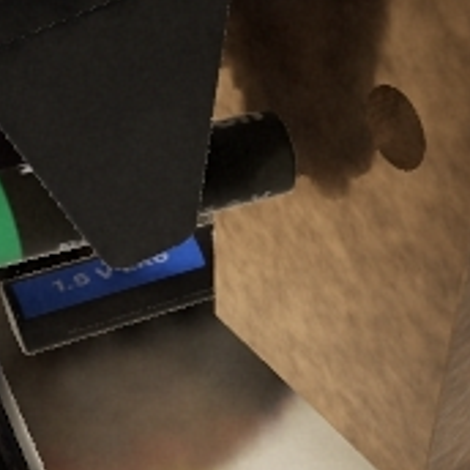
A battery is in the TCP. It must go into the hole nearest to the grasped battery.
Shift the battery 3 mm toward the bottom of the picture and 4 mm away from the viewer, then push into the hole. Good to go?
No. That move goes the wrong way. Swing the battery's rear end 9 degrees toward the bottom of the picture and 12 degrees toward the viewer, pivoting on its leading end. Move the battery 3 mm toward the bottom of the picture and 4 mm toward the viewer. Then guide it straight in.
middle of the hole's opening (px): (395, 128)
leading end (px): (290, 148)
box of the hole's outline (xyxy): [366, 84, 425, 170]
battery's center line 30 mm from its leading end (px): (47, 207)
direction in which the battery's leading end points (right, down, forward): [0.88, -0.32, 0.36]
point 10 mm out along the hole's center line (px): (334, 156)
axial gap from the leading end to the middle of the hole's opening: 13 mm
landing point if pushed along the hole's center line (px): (370, 113)
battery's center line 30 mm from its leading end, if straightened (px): (76, 241)
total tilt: 15 degrees
